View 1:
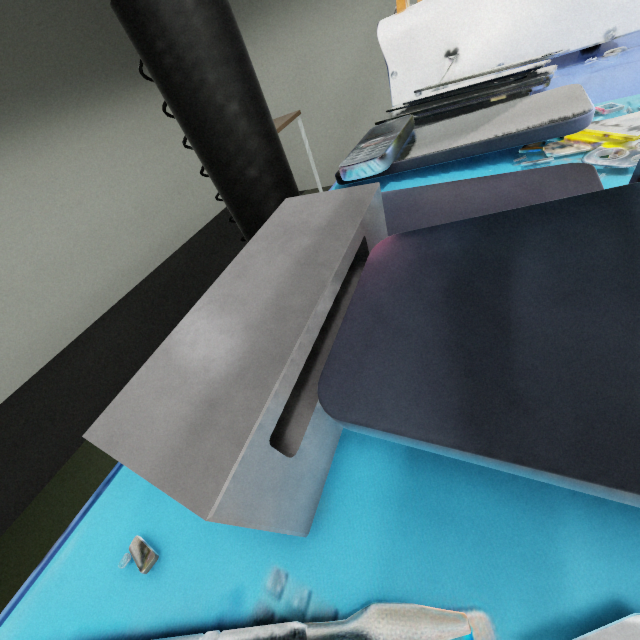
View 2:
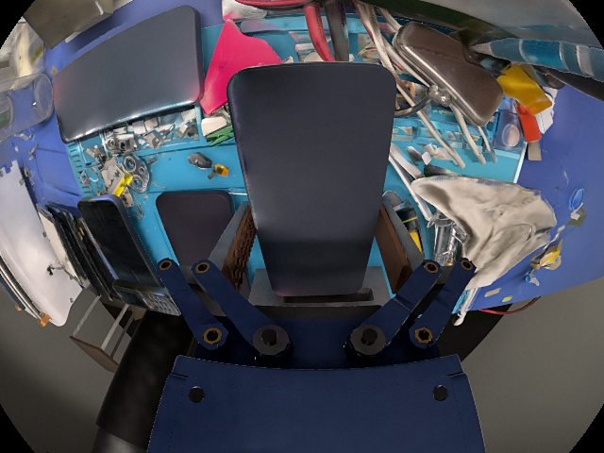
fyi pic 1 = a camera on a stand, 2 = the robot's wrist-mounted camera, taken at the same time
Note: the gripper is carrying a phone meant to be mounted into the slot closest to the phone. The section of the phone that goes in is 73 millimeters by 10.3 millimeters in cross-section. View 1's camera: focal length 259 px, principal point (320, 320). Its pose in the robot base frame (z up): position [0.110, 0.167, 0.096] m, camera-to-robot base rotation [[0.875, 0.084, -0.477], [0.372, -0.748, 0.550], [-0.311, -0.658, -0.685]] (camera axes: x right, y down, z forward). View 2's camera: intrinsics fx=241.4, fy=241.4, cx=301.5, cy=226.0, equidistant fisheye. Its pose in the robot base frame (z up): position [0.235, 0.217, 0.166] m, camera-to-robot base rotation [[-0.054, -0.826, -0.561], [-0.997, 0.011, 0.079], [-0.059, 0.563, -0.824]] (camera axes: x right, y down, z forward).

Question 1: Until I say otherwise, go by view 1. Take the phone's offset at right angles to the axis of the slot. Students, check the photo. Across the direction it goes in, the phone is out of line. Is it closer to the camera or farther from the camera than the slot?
Farther
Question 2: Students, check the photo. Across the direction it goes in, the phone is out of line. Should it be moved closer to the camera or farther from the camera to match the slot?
Closer
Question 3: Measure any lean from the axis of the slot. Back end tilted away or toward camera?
toward
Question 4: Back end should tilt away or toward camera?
away
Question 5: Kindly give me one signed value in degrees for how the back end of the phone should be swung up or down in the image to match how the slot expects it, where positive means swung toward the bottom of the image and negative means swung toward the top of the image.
+5°
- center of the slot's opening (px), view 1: (336, 326)
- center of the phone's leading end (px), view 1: (352, 314)
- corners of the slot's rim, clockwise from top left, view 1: (365, 234), (372, 265), (293, 461), (267, 443)
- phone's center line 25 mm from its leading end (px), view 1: (430, 311)
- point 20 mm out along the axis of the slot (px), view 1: (401, 332)
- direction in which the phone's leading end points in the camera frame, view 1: [-0.81, 0.02, 0.58]
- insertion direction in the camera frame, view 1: [-0.87, -0.08, 0.48]
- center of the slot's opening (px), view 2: (327, 295)
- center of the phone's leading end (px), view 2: (317, 291)
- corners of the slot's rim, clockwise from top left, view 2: (282, 289), (371, 287), (374, 300), (280, 302)
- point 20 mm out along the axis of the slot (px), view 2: (327, 279)
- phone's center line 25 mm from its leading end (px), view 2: (316, 274)
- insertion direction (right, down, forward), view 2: [0.05, 0.83, 0.56]
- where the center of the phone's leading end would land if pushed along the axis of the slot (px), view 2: (317, 292)
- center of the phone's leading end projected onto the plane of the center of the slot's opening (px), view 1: (347, 313)
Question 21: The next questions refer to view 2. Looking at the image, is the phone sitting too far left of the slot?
Yes
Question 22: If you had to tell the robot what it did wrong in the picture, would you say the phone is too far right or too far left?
I'd say it's too far left.
